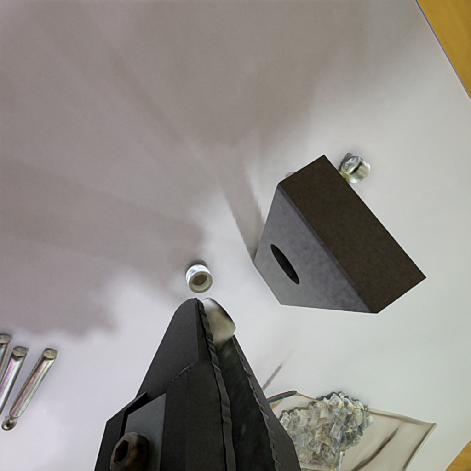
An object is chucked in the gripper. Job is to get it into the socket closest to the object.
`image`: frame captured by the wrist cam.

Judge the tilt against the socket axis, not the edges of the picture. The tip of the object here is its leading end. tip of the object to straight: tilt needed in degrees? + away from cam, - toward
-13.3°

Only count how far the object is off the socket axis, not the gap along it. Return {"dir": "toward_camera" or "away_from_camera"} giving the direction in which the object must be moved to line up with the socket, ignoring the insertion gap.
{"dir": "away_from_camera"}

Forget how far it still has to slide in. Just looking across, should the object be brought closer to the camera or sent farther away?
farther away

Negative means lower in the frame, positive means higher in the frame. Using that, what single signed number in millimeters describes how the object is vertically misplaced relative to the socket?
-1.9 mm

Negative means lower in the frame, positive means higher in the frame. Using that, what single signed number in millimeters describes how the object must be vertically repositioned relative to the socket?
+1.9 mm

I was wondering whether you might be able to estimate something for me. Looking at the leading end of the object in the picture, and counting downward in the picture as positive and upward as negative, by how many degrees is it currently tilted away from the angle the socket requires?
-8.5°
